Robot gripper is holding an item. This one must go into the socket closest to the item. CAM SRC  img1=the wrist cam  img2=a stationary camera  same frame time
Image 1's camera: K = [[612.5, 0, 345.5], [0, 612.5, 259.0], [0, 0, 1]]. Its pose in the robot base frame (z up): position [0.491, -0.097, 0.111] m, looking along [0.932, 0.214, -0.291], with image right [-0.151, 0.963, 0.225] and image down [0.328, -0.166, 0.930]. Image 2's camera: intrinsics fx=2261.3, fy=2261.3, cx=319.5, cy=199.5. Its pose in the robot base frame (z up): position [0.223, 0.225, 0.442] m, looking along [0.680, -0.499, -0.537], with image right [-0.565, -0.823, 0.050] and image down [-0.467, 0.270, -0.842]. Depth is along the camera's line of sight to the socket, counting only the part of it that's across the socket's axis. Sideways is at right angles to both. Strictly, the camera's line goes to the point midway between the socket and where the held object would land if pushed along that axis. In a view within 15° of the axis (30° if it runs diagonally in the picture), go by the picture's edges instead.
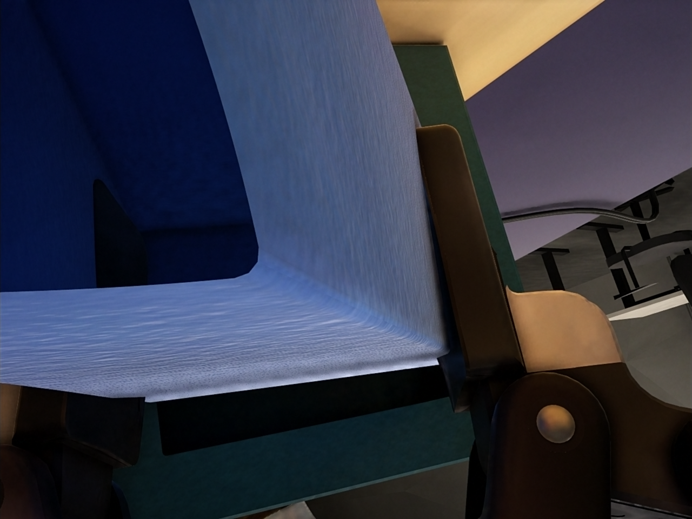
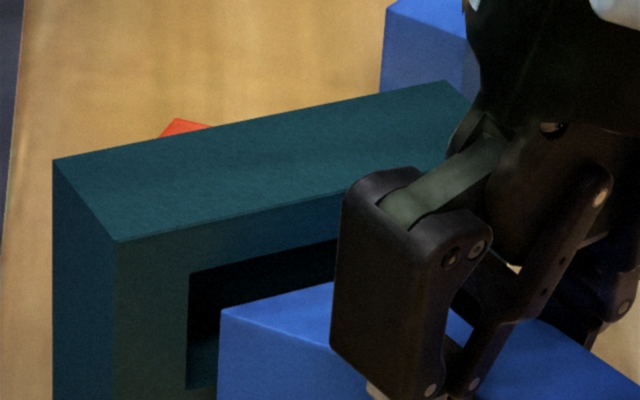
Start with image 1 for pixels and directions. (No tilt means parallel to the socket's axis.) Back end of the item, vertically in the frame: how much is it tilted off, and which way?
7°, down

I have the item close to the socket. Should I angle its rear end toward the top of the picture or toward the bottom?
Top

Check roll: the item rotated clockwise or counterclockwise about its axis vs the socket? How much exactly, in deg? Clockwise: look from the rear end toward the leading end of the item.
3° clockwise

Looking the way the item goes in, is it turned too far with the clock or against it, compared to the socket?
With it

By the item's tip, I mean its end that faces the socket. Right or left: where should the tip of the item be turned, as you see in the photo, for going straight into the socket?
left

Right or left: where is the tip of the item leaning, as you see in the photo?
right

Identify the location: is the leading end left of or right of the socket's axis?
Left

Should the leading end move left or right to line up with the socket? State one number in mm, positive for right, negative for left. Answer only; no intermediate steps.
3.8

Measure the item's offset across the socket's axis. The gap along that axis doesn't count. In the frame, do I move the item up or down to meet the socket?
down

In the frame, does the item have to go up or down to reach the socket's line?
It has to go down in the frame.
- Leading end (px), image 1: (311, 298)
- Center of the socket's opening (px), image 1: (318, 337)
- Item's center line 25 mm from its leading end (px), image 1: (330, 274)
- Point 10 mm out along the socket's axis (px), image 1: (329, 326)
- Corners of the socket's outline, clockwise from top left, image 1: (141, 279), (440, 244), (480, 390), (163, 456)
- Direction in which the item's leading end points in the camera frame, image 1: [-0.20, 0.24, 0.95]
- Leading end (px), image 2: (331, 339)
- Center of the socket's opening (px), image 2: (312, 302)
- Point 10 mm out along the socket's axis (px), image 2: (329, 321)
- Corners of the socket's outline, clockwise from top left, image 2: (189, 272), (438, 214), (426, 329), (184, 391)
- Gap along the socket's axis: 8.2 mm
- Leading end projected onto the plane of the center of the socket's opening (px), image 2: (318, 323)
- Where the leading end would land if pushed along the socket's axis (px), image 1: (303, 308)

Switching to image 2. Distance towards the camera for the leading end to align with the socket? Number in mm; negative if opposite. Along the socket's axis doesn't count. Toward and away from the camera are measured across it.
7.4
